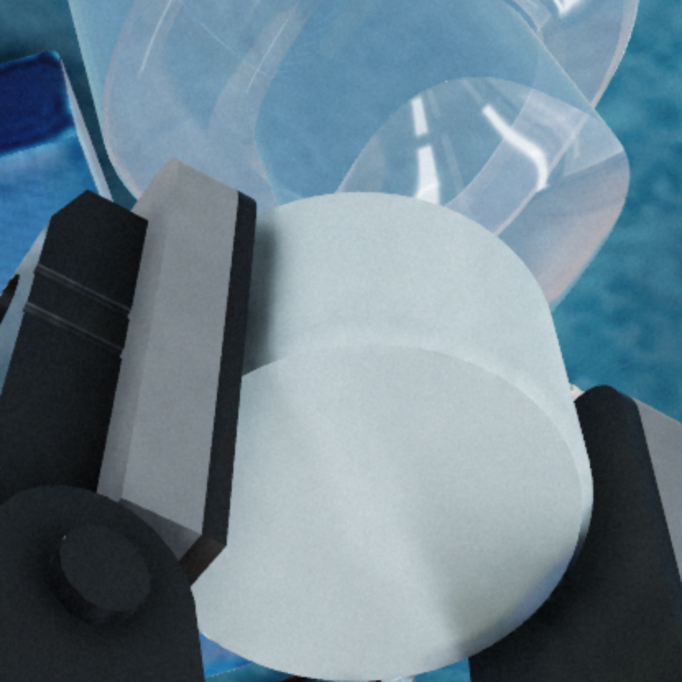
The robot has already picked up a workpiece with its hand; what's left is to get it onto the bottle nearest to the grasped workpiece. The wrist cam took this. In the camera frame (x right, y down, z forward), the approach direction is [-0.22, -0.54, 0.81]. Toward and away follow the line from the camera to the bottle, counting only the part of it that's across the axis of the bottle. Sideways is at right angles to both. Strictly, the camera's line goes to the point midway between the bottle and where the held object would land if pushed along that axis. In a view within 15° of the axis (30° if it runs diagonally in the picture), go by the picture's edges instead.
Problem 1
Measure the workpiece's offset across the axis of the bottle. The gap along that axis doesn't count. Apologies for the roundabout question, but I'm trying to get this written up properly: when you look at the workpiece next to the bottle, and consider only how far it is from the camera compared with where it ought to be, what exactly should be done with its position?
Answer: Move it closer to the camera
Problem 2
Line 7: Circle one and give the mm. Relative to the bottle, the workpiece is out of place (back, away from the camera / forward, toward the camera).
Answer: Back, away from the camera, 4.2 mm
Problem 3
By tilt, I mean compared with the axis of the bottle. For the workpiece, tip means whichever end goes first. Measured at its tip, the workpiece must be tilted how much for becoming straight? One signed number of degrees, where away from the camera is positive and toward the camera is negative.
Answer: -7°
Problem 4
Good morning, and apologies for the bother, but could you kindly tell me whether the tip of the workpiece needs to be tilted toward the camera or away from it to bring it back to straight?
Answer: Toward
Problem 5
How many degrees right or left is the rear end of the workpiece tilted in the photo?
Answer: 11° left.
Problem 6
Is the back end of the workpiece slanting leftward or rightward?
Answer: It slants leftward.
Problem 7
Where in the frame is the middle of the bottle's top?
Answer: (471, 226)
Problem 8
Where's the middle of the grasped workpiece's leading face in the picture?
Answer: (352, 371)
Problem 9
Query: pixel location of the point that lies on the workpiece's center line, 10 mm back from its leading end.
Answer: (357, 450)
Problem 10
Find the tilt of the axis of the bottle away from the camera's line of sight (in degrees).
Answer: 39
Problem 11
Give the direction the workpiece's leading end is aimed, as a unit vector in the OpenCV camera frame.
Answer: [0.01, -0.53, 0.85]
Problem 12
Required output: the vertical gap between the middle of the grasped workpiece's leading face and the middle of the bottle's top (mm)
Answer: 4.8
